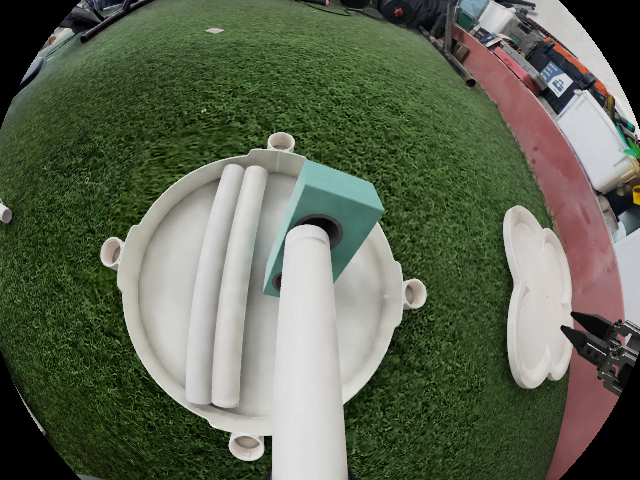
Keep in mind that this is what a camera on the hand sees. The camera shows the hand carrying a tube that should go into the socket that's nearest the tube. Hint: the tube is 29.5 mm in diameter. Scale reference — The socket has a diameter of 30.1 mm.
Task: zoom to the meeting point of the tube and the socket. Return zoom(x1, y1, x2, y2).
zoom(190, 200, 430, 440)
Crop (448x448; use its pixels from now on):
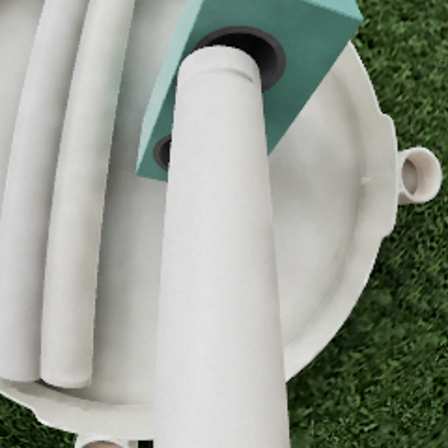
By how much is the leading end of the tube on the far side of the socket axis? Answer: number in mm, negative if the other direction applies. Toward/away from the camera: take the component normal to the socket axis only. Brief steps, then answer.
Leading end at x=219, y=77, socket at x=238, y=64
Gap along the axis ≈ 7.0 mm
Pushed straight in, it lands at x=219, y=64
Its miss has a component of 1.0 px toward the camera
Scale that way ≈ 2.01 px/mm
Offset = 1.0 / 2.01 = 0.5 mm
Answer: -0.5
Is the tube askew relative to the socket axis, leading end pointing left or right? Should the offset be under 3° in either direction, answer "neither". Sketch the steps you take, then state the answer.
Leading end at x=219, y=77
50 mm back along its center line: x=218, y=195
If it were straight, that would be at x=220, y=195
The difference has a component of 1.8 px left
At about 3.5 px/mm, that's 1.8 / 3.5 = 0.5 mm
Its rear end leans asin(0.5 / 50) = 1° that way, so its leading end points right
Answer: neither
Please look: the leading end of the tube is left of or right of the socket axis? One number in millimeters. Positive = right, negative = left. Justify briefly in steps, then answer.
Leading end at x=219, y=77, socket at x=238, y=64
Gap along the axis ≈ 7.0 mm
Pushed straight in, it lands at x=219, y=64
Its miss has a component of 19.0 px left
Scale that way ≈ 2.67 px/mm
Offset = 19.0 / 2.67 = 7.1 mm
Answer: -7.1
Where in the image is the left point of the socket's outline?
x=197, y=66
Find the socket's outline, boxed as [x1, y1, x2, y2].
[198, 32, 278, 93]
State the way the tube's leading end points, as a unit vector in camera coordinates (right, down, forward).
[-0.03, -0.67, 0.74]
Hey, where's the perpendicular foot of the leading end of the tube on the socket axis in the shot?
x=238, y=77
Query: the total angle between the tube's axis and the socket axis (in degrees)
1°
